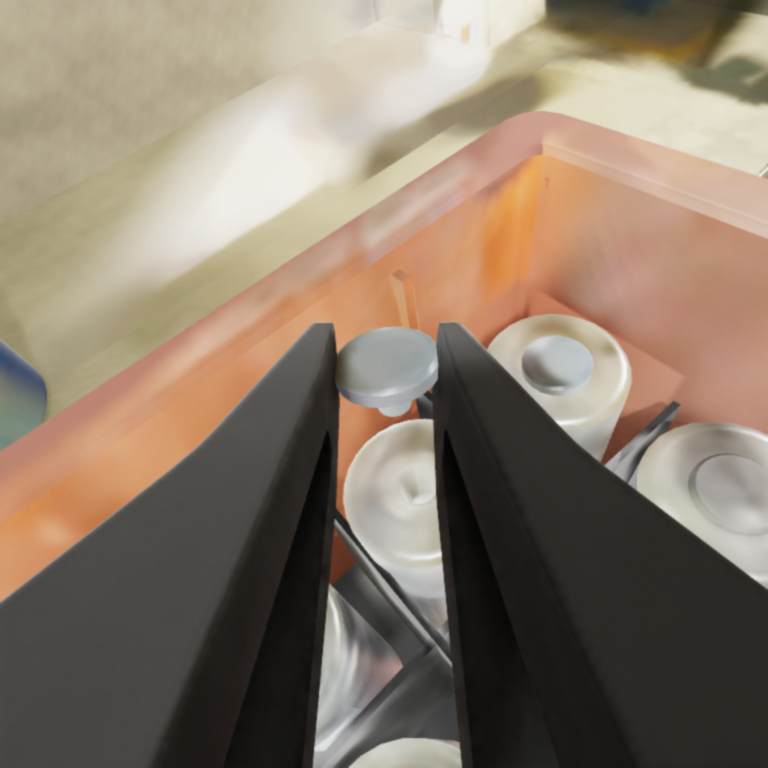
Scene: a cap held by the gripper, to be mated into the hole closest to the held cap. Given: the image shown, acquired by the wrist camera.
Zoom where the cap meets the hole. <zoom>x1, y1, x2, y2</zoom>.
<zoom>260, 300, 510, 550</zoom>
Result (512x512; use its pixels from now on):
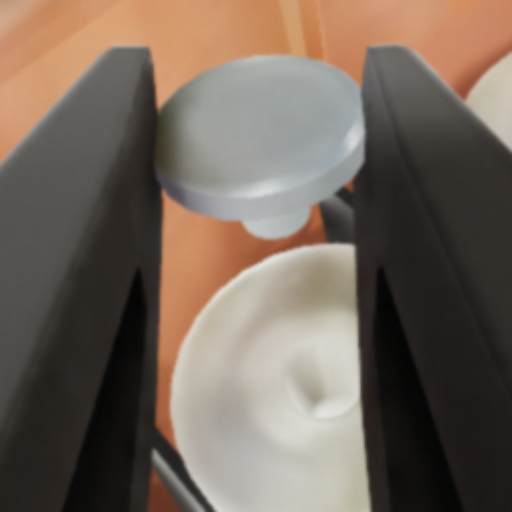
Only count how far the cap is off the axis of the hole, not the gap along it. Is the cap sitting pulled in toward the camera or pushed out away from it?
Pulled in toward the camera, 1.7 mm.
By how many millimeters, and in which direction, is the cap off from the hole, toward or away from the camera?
1.7 mm toward the camera
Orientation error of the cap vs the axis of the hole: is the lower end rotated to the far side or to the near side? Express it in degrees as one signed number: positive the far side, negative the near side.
-13
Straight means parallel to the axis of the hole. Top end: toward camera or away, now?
away
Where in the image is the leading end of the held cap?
(276, 214)
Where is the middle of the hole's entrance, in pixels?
(324, 377)
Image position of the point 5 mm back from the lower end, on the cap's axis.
(265, 165)
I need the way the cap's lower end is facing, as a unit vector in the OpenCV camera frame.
[0.16, 0.75, 0.65]
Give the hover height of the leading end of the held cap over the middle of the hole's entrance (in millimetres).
34.0 mm
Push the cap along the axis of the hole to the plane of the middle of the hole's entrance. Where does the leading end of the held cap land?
(324, 393)
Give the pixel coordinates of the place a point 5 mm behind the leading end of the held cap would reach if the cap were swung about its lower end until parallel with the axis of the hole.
(266, 177)
